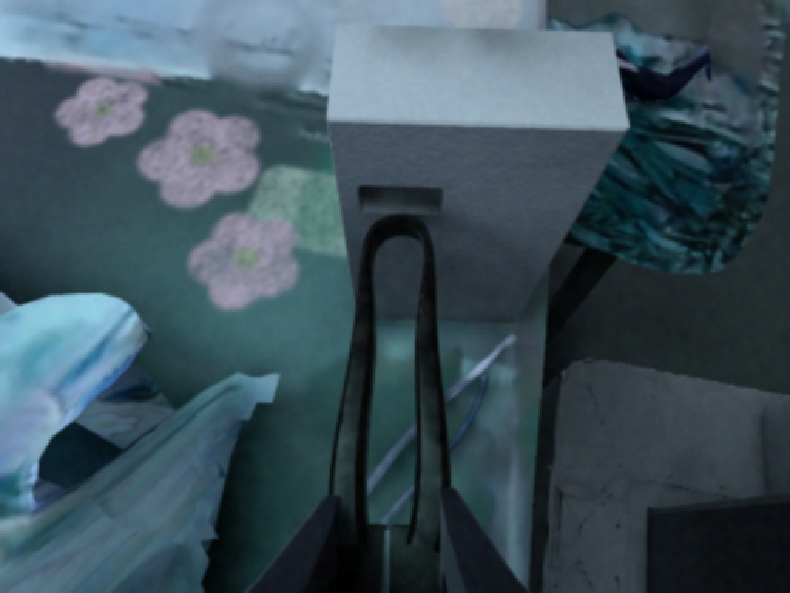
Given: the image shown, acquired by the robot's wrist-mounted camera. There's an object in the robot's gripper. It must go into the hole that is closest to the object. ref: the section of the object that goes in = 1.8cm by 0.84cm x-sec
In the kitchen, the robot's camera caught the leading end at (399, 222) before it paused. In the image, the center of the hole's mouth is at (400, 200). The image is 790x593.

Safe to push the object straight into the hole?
Not yet. Roll the object 7° clockwise, as seen from its rear end. Then slide it straight in.
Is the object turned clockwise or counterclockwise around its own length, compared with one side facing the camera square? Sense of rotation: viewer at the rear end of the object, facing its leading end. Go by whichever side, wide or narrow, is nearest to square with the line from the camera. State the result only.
Counterclockwise
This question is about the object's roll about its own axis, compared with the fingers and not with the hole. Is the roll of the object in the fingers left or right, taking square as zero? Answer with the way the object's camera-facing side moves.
Left
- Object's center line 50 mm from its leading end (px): (393, 425)
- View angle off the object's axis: 58°
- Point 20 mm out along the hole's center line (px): (397, 270)
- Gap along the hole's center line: 6 mm
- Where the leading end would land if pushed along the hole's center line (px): (400, 200)
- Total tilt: 0°
